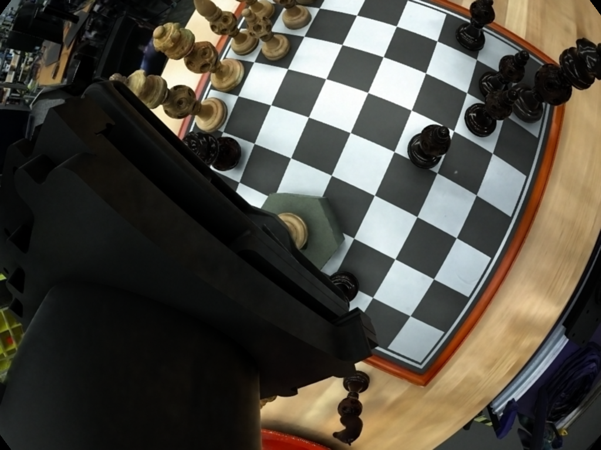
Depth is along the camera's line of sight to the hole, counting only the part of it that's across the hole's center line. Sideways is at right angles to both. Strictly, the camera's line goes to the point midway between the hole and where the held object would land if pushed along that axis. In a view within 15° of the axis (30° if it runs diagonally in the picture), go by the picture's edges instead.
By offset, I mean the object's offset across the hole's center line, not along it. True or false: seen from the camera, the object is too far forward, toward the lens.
True
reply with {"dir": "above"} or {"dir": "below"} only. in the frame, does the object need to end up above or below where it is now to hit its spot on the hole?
{"dir": "below"}
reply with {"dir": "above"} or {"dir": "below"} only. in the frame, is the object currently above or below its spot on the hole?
{"dir": "above"}
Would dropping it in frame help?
Yes
